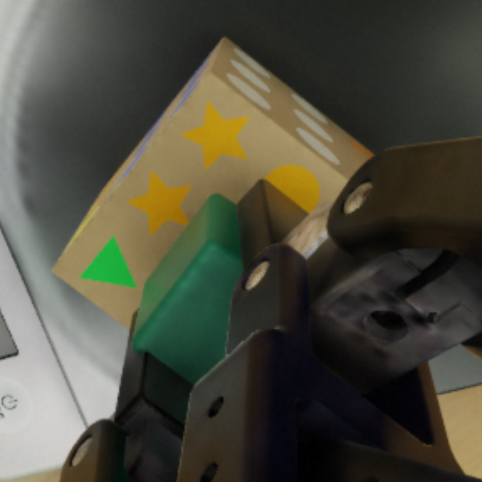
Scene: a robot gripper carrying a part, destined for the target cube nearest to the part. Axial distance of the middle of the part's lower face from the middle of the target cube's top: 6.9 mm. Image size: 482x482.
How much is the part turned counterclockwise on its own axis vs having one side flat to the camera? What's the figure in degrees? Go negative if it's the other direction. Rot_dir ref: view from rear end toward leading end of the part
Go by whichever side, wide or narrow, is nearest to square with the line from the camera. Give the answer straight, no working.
-35

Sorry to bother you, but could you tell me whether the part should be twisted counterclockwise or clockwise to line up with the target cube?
Clockwise

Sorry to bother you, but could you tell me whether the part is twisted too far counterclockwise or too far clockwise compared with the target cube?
Counterclockwise

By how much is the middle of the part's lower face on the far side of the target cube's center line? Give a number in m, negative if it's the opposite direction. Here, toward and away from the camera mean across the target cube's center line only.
0.000

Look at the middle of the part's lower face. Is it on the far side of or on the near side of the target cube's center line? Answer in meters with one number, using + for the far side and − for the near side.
0.000

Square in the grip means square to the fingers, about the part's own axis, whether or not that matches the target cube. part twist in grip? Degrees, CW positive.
-6°
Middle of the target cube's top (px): (232, 258)
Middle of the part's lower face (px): (230, 271)
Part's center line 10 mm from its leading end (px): (230, 294)
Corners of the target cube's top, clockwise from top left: (210, 70), (429, 243), (251, 424), (49, 271)
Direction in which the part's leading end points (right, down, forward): [0.09, -0.31, 0.95]
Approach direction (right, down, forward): [0.13, -0.27, 0.95]
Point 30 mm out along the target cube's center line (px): (225, 325)
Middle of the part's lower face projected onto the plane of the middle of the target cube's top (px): (231, 257)
